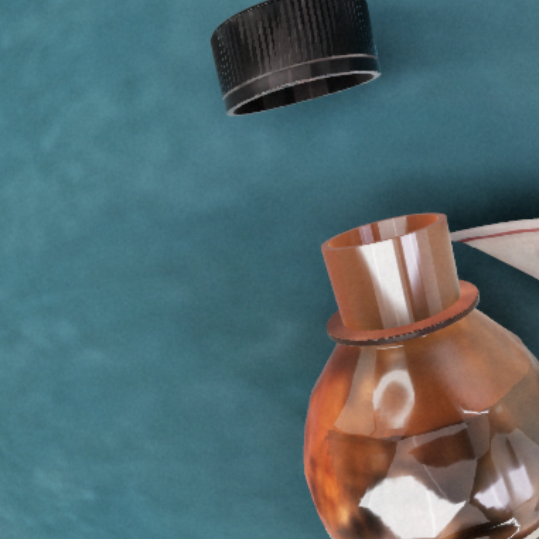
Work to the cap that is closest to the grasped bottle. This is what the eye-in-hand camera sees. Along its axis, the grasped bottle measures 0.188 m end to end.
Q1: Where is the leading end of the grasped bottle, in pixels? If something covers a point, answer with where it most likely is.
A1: (382, 229)

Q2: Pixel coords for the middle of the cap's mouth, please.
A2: (303, 92)

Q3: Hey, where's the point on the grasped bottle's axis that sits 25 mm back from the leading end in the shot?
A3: (410, 340)

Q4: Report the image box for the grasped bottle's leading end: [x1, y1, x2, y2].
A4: [320, 212, 446, 250]

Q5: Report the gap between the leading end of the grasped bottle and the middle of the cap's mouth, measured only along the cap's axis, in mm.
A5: 31.0

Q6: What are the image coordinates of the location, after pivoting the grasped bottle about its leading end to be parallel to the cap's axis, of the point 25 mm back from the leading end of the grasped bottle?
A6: (408, 341)

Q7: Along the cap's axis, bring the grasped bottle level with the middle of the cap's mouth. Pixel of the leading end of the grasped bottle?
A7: (350, 78)

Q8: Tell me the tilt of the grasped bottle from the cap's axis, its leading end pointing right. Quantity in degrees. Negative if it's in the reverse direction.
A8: -1

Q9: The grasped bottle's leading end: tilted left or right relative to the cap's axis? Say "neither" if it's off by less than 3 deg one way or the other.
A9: neither

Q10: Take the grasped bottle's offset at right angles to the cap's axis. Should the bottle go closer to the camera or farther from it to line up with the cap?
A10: Farther

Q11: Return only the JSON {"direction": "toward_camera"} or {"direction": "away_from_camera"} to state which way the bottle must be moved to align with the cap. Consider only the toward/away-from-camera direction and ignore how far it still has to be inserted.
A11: {"direction": "away_from_camera"}

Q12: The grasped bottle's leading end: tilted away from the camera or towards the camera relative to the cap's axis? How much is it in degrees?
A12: 0 deg

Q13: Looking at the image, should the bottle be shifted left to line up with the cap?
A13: Yes
